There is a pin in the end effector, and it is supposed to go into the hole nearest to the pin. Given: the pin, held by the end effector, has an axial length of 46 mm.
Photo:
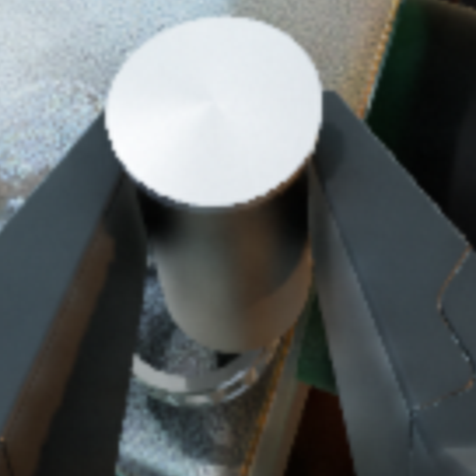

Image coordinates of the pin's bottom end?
(237, 277)
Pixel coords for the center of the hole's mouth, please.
(190, 294)
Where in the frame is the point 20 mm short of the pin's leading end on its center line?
(228, 213)
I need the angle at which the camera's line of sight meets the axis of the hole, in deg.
13
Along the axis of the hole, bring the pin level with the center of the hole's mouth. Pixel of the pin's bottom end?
(237, 281)
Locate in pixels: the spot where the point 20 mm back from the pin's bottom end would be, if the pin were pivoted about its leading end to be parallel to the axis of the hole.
(229, 237)
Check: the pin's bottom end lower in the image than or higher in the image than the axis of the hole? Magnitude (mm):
2 mm higher
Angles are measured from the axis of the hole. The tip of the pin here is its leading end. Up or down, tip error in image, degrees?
Down 8°
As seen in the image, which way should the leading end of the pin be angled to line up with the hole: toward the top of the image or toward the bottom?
top
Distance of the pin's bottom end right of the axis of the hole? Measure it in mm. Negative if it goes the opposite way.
6
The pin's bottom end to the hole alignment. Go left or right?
left
